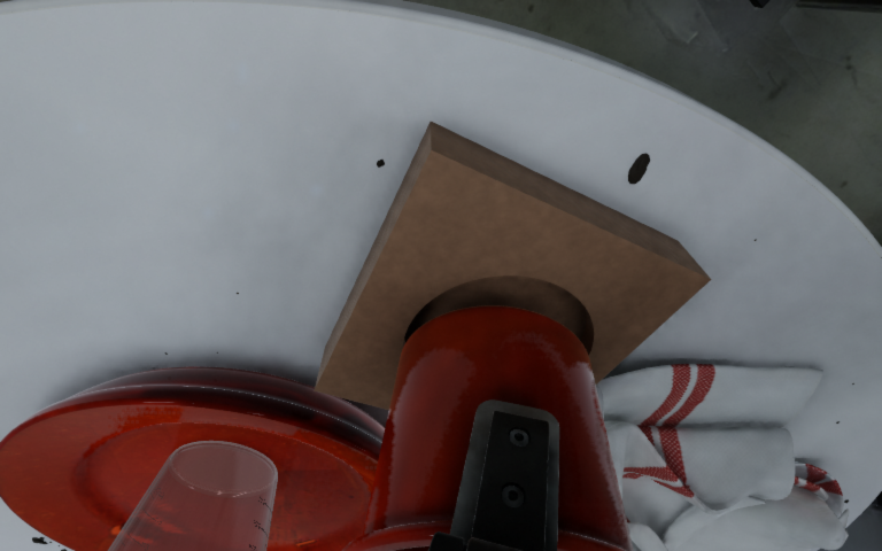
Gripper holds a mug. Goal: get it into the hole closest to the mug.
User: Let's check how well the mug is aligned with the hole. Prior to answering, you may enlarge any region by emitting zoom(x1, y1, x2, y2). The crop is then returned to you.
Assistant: zoom(350, 210, 690, 550)
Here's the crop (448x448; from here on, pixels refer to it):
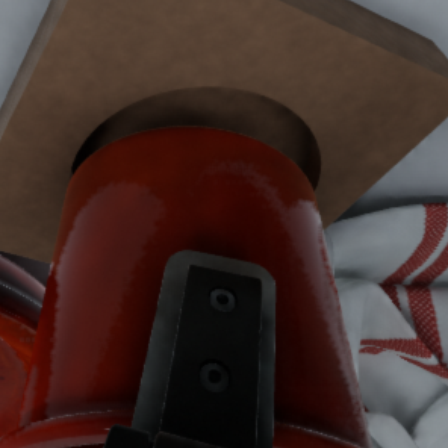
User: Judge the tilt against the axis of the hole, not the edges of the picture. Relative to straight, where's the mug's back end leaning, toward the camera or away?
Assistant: It's leaning away from the camera.
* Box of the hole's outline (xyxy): [70, 87, 320, 259]
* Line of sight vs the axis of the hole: 48.4°
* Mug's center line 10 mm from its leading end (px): (187, 231)
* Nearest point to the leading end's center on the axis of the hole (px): (197, 201)
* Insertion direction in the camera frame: [-0.03, -0.61, 0.79]
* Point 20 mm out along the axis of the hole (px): (203, 233)
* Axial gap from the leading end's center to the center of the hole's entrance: 7.2 mm
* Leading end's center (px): (187, 205)
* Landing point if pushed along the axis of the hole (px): (184, 188)
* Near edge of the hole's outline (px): (179, 89)
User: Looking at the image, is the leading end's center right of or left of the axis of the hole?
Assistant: Left
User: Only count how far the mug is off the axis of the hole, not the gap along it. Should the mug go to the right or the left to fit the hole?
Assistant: It should go to the right.
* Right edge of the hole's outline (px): (321, 166)
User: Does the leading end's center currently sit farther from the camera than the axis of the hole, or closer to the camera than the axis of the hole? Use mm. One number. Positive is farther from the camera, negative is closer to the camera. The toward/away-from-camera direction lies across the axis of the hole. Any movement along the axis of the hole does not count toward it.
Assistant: 1.1
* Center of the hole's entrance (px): (194, 185)
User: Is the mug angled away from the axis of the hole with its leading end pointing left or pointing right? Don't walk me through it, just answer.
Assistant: Right
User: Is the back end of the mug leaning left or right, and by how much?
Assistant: Left, 7.2°
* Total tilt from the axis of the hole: 7.7°
